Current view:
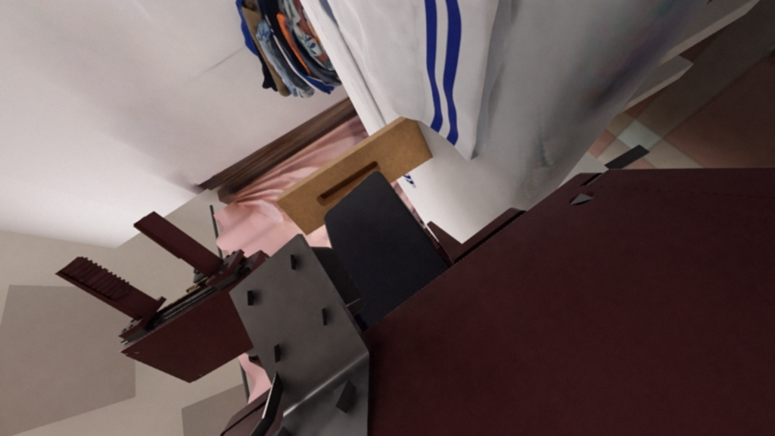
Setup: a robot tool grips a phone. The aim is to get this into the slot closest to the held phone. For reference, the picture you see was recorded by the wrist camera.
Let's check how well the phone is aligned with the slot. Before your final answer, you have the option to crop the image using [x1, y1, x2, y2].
[280, 120, 480, 320]
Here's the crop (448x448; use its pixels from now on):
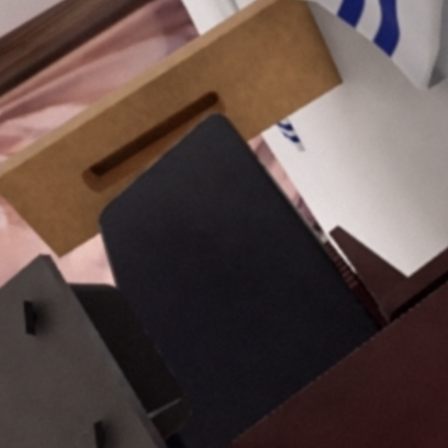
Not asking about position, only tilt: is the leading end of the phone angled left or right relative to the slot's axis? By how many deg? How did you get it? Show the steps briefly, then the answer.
Leading end at (158, 165)
50 mm back along its center line: (193, 236)
If it were straight, that would be at (168, 213)
The difference has a component of 21.0 px right
At about 2.75 px/mm, that's 21.0 / 2.75 = 7.6 mm
Its tail end leans asin(7.6 / 50) = 9° that way, so its leading end points left
Answer: left, 9°
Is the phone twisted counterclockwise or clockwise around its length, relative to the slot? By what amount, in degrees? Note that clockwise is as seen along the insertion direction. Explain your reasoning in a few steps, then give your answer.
Across its leading end, its midline runs from (104, 213) to (215, 115)
Matched to the slot, that would run from (96, 206) to (221, 124)
So it's rolled about 10° counterclockwise
Answer: counterclockwise, 10°
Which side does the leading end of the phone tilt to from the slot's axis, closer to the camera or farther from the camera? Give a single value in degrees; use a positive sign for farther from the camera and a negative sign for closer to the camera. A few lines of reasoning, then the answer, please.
Leading end at (158, 165)
50 mm back along its center line: (193, 236)
If it were straight, that would be at (168, 213)
The difference has a component of 29.2 px farther from the camera
At about 2.43 px/mm, that's 29.2 / 2.43 = 12.0 mm
Its tail end leans asin(12.0 / 50) = 14° that way, so its leading end points closer to the camera
Answer: -14
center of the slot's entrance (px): (154, 142)
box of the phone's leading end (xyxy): [99, 110, 219, 216]
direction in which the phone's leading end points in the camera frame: [-0.37, -0.60, 0.71]
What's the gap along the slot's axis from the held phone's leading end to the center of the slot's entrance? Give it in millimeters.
Can't tell exactly from this far: probably 27 to 55 mm. A closer look would settle it.
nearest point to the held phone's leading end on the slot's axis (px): (158, 166)
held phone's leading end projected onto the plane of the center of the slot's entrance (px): (154, 142)
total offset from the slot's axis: 0.3 mm
